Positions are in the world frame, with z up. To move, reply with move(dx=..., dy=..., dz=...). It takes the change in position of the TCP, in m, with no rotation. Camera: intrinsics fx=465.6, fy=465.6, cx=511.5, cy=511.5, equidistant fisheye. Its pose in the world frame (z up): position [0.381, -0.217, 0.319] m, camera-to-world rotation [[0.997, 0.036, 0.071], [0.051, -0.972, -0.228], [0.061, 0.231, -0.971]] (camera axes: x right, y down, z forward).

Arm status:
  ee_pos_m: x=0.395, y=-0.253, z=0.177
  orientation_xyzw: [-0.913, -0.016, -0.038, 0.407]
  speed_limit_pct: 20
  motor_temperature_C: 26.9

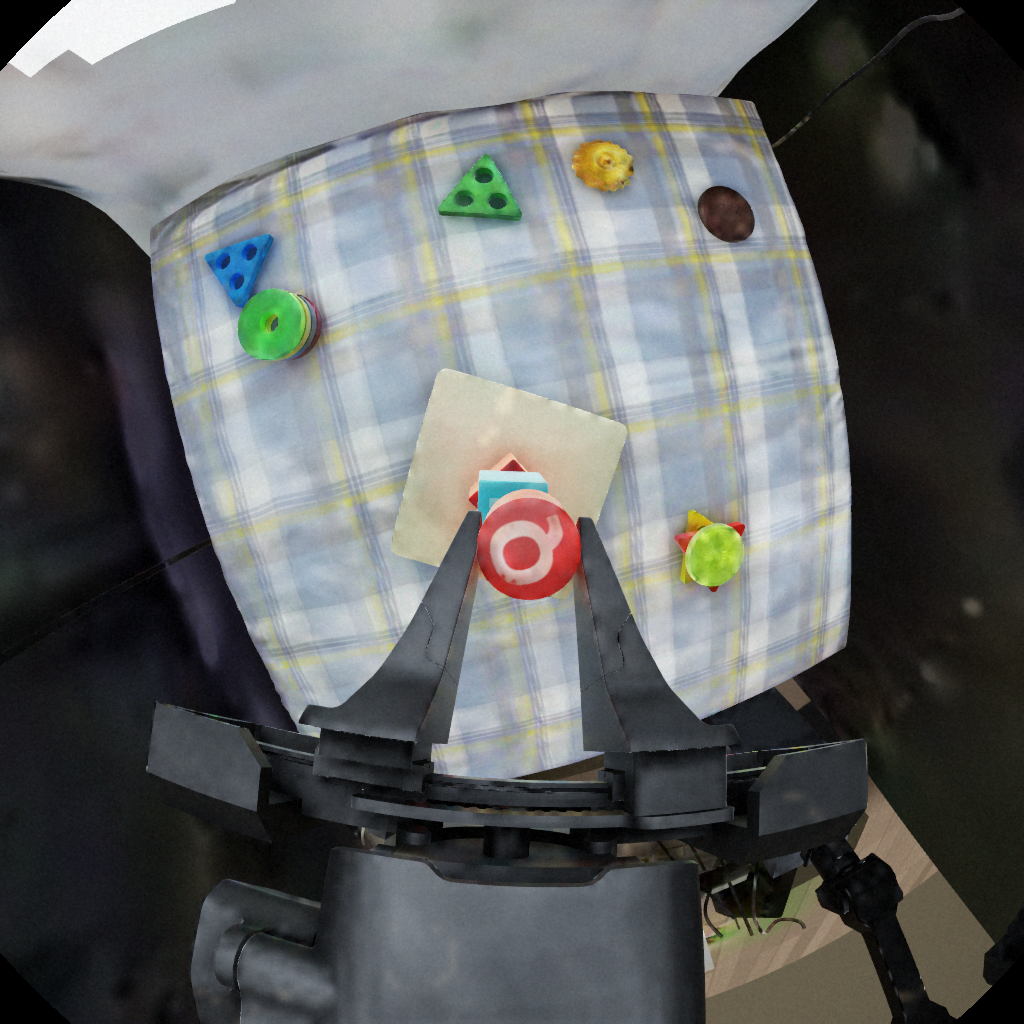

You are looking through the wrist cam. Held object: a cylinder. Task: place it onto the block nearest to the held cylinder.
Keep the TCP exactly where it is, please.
move(dx=0.000, dy=0.000, dz=0.000)
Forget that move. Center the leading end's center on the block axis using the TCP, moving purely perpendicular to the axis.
move(dx=-0.003, dy=-0.002, dz=0.000)
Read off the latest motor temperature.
26.9 C
